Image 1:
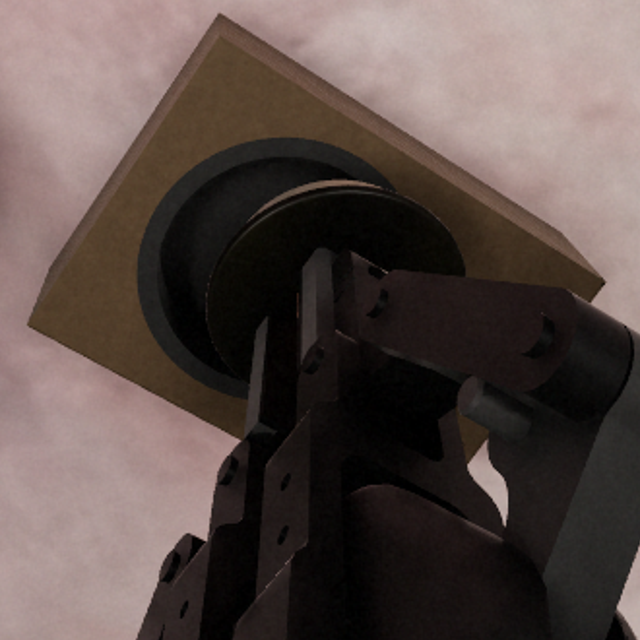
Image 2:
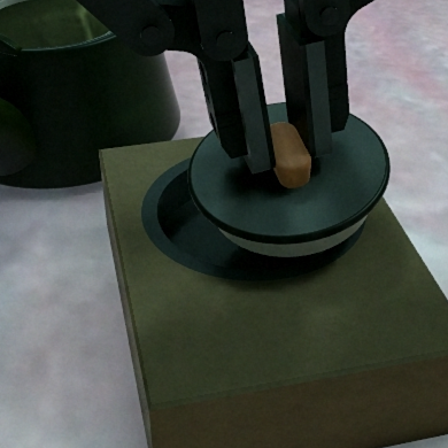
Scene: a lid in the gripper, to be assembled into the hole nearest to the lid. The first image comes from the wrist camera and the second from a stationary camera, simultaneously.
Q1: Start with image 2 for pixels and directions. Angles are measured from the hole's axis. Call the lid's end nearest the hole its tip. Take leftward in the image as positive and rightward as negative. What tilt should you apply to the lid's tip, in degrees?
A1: 5°

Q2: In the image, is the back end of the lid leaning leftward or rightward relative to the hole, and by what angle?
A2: Leftward, 5°

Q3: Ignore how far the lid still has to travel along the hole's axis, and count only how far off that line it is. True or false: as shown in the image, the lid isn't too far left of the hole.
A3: True

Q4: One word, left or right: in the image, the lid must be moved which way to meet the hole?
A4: left

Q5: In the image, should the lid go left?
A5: Yes

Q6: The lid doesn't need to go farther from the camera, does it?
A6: Yes, it does.

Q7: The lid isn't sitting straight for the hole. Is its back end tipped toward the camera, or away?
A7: Toward
